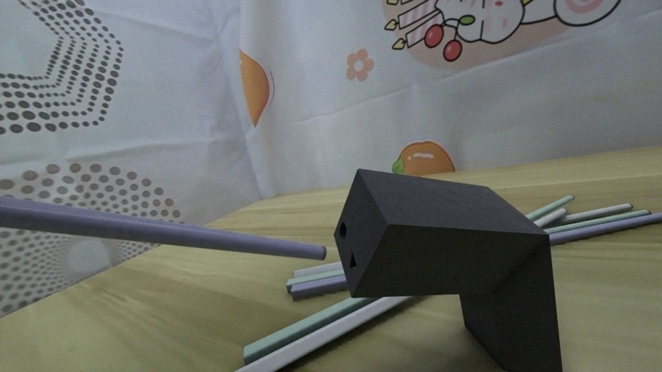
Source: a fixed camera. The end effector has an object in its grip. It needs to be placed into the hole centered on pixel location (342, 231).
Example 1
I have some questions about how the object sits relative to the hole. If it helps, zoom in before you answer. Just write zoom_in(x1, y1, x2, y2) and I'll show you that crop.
zoom_in(180, 162, 390, 372)
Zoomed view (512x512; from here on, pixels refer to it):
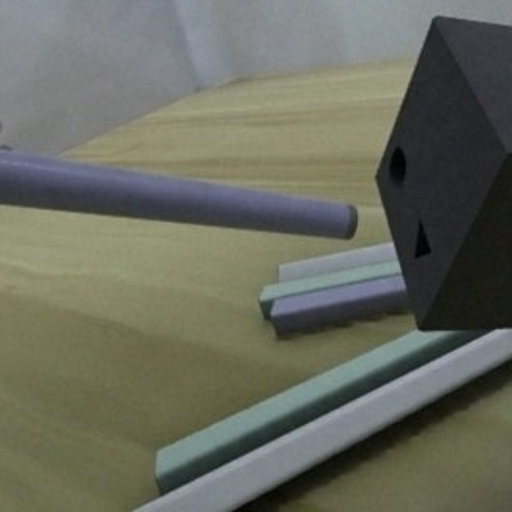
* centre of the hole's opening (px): (397, 169)
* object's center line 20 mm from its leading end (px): (174, 199)
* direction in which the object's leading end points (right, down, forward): [0.92, 0.21, 0.33]
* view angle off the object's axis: 69.7°
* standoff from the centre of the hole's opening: 9 mm
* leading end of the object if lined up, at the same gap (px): (335, 166)
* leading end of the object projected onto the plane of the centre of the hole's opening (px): (422, 224)
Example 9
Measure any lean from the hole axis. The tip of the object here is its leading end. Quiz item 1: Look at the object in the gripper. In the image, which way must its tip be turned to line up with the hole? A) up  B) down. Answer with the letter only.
A
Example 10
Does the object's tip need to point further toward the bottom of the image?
No
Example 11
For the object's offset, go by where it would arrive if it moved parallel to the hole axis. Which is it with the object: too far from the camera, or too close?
Too close to the camera, 9 mm.
